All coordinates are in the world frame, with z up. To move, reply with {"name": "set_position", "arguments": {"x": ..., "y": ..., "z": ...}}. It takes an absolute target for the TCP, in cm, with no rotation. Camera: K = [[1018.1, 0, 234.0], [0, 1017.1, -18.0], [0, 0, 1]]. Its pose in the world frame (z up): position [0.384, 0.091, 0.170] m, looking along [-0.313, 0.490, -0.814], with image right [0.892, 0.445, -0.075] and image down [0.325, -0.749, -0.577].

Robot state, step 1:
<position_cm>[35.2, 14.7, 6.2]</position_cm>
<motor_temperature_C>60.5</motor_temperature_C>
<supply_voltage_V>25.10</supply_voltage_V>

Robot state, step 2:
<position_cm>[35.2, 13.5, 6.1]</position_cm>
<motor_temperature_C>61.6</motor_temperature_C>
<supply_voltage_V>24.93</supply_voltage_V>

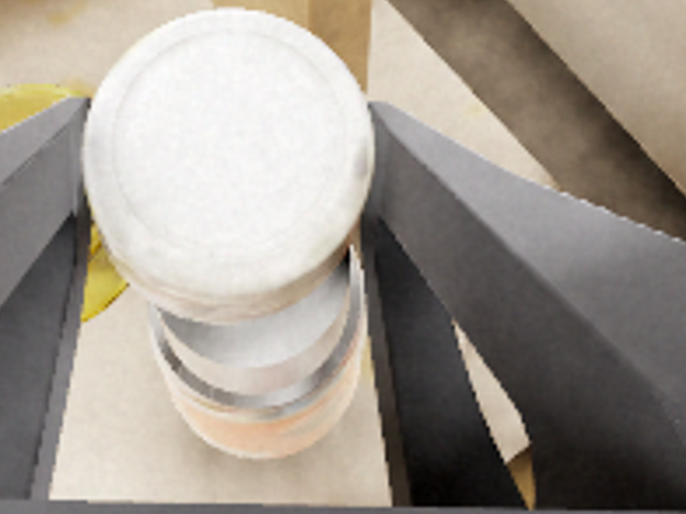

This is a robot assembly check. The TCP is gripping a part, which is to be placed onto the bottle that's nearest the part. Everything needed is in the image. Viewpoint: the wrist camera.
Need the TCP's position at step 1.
[35.2, 14.7, 6.2]

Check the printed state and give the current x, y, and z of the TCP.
[35.2, 13.5, 6.1]

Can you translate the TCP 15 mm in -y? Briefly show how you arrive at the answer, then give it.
Now at [35.2, 13.5, 6.1]
Move by [0.0, -1.5, 0.0]
x: 35.2 + 0.0 = 35.2
y: 13.5 - 1.5 = 12.0
z: 6.1 + 0.0 = 6.1
Answer: {"name": "set_position", "arguments": {"x": 35.2, "y": 12.0, "z": 6.1}}
